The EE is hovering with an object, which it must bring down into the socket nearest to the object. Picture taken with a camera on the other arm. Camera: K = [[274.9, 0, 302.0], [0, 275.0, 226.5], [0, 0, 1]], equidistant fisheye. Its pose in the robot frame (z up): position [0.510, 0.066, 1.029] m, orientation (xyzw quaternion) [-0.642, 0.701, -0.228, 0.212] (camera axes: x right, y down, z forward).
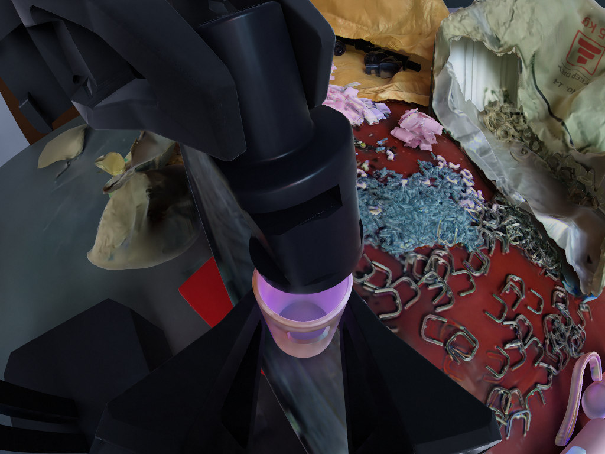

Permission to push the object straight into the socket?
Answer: Not yet. Tilt the object's top 12° to the right and 4° toward the viewer, pivoting on its leading end. Move the object 2 mm to the left and 1 mm away from the viewer. Then push it straight in.

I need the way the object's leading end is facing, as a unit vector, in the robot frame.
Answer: [-0.08, -0.21, -0.97]

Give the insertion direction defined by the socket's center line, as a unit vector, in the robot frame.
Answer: [0.00, 0.00, -1.00]

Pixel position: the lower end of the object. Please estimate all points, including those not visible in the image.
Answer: [308, 245]

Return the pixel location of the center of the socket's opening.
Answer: [302, 277]

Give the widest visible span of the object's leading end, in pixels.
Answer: 110

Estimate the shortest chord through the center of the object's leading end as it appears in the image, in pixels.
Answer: 88

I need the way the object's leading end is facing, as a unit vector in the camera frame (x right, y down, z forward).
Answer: [0.22, 0.63, 0.75]

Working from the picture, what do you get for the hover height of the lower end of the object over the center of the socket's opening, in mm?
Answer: 19

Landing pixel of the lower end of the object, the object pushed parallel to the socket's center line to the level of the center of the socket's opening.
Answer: [307, 279]

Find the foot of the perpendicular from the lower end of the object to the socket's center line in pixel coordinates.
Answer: [302, 243]

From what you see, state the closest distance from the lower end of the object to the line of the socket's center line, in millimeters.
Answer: 2
